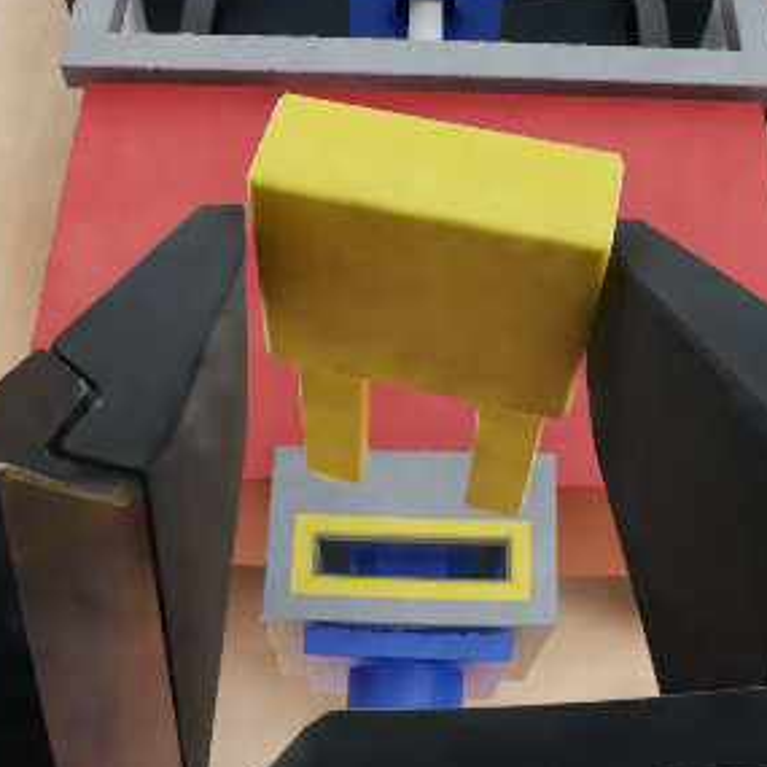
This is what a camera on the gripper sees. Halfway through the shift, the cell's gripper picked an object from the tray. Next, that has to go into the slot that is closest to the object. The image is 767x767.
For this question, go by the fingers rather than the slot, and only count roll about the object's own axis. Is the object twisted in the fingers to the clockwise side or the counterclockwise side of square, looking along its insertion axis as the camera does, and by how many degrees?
the clockwise side, 15 degrees
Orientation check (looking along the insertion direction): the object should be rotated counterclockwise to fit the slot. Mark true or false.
True
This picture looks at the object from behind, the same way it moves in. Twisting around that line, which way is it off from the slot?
Clockwise.
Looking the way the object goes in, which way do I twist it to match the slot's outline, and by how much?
Counterclockwise, 12°
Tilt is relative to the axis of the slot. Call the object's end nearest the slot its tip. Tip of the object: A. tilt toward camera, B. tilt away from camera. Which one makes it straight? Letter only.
B
